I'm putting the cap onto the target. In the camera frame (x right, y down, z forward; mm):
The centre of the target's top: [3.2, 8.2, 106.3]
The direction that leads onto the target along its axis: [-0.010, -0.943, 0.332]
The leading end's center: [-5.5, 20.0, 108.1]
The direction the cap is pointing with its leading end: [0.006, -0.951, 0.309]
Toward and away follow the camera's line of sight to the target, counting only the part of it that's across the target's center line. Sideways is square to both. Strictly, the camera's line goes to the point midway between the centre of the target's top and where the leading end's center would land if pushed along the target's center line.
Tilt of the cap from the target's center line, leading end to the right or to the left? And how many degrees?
Right, 0.9 degrees
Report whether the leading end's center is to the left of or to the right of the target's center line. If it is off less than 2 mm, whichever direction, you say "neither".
Left
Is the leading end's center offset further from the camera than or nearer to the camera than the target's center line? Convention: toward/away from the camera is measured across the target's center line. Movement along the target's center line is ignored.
Further
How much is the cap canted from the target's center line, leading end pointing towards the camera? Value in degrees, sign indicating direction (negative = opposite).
1.4
